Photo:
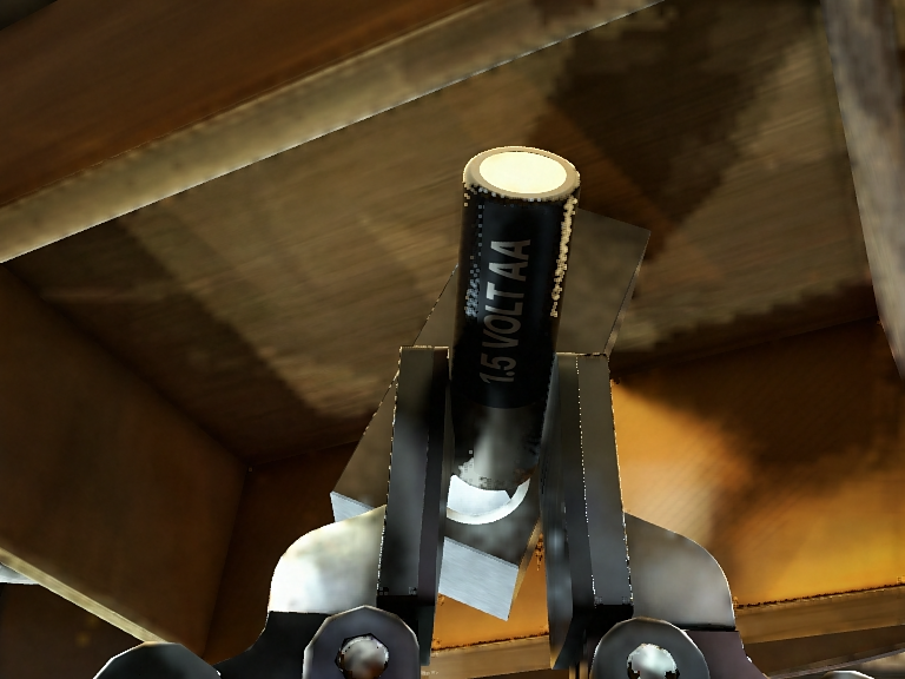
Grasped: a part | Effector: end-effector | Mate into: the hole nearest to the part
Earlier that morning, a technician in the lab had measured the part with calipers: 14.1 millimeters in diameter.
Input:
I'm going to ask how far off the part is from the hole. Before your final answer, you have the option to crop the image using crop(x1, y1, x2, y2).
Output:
crop(280, 80, 730, 530)
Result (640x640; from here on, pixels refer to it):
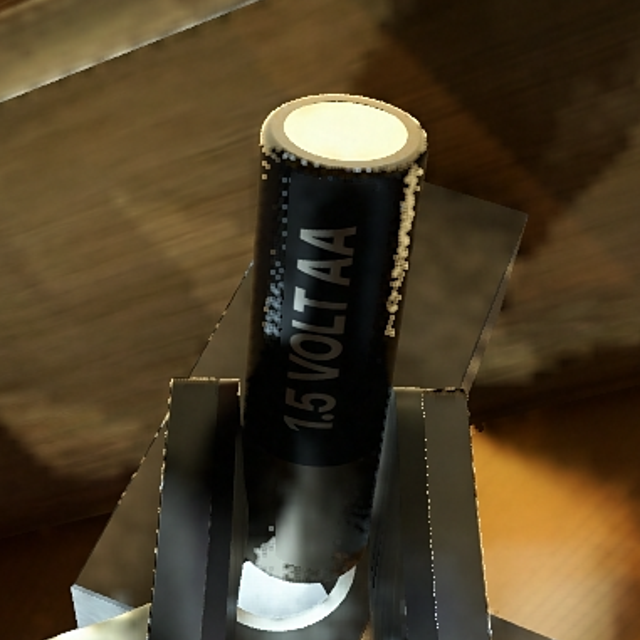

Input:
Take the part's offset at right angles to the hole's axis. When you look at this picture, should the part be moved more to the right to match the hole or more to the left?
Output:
left

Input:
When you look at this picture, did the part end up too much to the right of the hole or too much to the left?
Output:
right

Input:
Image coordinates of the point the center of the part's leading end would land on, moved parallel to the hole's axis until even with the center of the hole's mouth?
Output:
(298, 562)

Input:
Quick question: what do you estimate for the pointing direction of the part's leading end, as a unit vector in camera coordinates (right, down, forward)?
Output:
[-0.05, 0.78, 0.63]

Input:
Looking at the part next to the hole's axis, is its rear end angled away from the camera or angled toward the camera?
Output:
Away

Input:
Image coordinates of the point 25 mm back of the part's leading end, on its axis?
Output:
(319, 366)

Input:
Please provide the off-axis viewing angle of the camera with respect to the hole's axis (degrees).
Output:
28

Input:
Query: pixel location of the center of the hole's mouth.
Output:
(275, 556)

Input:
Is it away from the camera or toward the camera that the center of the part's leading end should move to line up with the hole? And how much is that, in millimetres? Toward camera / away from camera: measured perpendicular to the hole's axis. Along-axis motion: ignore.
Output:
0.4 mm away

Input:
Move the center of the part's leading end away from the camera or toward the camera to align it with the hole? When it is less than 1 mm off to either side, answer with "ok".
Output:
ok

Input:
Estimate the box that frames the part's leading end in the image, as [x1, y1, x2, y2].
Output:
[237, 500, 362, 593]

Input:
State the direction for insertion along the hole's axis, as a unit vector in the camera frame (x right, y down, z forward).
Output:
[-0.03, 0.59, 0.81]

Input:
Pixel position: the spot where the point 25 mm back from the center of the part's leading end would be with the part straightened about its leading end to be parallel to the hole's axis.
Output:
(317, 415)

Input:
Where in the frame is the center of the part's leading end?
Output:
(300, 545)

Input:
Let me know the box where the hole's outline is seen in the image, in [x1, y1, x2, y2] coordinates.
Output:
[208, 499, 342, 617]

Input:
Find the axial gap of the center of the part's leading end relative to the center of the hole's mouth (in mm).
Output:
3.8

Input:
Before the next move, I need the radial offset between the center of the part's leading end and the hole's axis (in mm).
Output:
2.6
